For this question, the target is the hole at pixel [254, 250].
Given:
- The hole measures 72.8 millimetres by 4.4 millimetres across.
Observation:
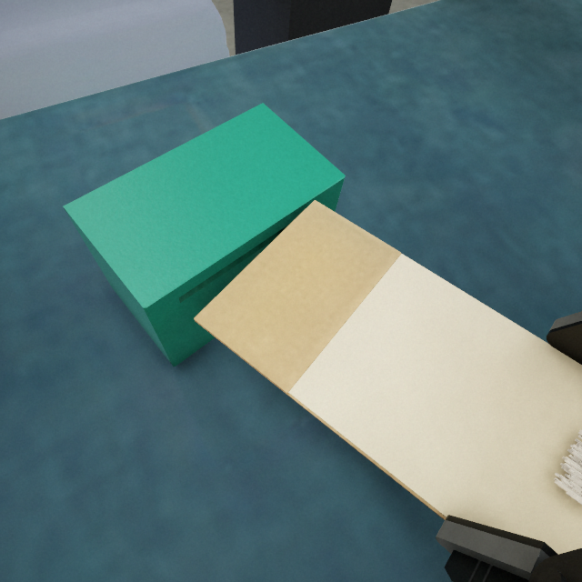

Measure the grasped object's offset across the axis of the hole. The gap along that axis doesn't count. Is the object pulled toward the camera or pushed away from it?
pulled
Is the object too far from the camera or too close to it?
Too close to the camera, by 11.7 mm.
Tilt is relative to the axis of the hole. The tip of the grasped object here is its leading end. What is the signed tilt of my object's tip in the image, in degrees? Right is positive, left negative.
-10°
